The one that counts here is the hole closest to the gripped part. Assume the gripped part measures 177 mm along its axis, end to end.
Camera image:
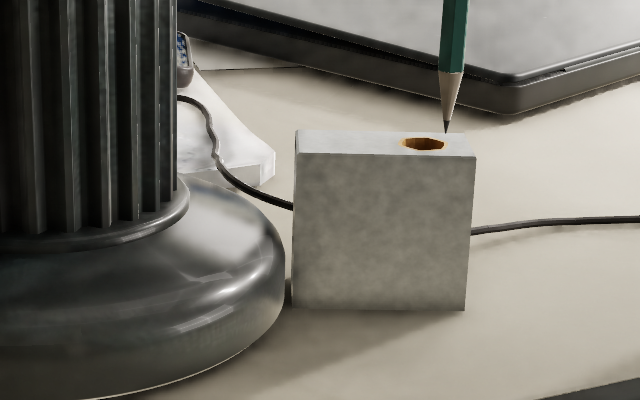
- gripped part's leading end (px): (445, 133)
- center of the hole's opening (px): (423, 143)
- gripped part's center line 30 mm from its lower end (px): (454, 26)
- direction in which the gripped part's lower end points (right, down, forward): [-0.05, 0.94, 0.33]
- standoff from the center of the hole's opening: 4.3 mm
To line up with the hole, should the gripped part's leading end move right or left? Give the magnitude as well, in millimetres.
left, 6.1 mm
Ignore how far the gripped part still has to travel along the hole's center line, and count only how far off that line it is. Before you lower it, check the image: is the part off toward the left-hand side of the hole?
No
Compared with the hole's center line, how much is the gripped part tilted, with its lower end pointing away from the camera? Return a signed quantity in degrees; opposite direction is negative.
0
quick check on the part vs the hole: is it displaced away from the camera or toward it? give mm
toward the camera, 3.3 mm
